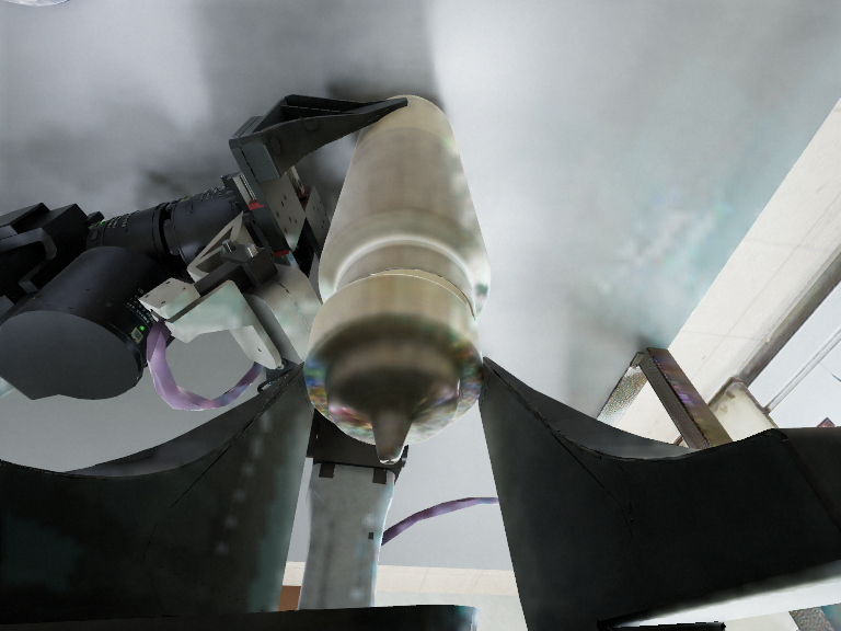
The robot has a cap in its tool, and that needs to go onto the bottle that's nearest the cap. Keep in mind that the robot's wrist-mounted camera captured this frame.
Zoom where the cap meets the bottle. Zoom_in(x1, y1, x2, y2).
zoom_in(190, 240, 550, 600)
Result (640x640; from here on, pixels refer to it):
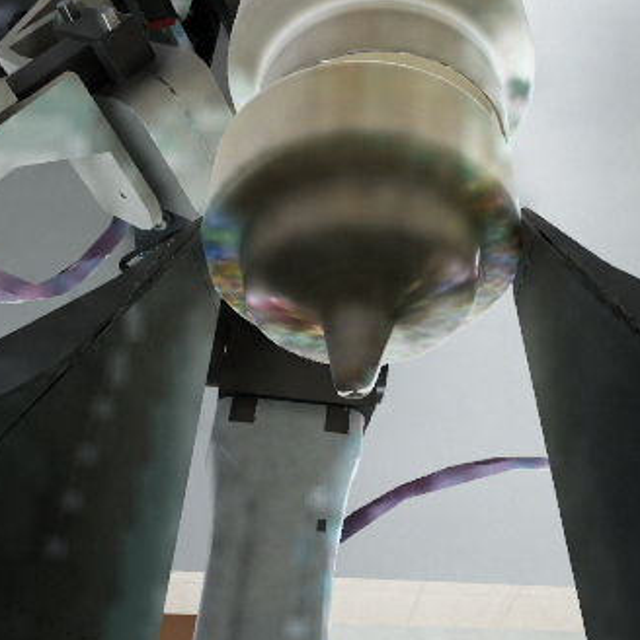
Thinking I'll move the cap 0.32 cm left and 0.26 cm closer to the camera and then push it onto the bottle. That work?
No. That move goes the wrong way. Shift the cap 0.32 cm right and 0.26 cm closer to the camera. Then guide it straight on.
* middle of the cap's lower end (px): [364, 181]
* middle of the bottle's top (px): [381, 156]
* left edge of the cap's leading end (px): [215, 179]
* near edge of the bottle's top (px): [385, 45]
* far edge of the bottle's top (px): [378, 246]
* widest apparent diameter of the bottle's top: 258 px
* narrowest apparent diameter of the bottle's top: 198 px
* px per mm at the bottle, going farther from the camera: 3.7
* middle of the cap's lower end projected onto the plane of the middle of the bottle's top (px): [365, 166]
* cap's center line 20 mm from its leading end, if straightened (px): [361, 255]
